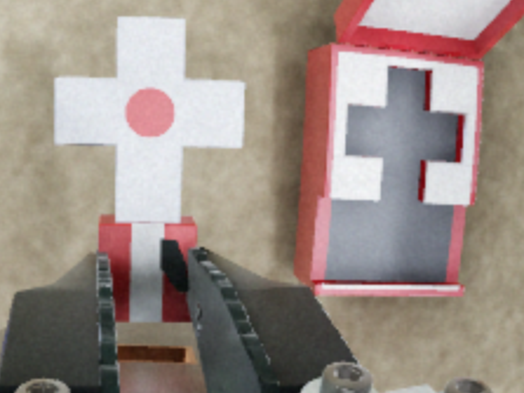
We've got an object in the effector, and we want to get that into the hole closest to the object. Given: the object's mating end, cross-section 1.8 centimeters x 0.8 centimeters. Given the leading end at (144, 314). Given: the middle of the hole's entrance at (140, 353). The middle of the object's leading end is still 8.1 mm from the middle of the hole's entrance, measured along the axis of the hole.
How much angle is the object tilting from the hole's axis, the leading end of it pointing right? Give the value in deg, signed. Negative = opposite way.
+1.2
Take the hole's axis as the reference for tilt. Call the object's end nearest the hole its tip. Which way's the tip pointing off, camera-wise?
Away from the camera.
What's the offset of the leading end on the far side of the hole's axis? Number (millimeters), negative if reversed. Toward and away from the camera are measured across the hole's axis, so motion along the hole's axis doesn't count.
-0.4
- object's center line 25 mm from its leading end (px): (147, 187)
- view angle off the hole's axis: 70.1 deg
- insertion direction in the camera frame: [-0.04, 0.99, 0.16]
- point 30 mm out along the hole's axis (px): (148, 202)
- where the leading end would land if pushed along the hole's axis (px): (142, 354)
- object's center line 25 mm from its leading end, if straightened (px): (150, 186)
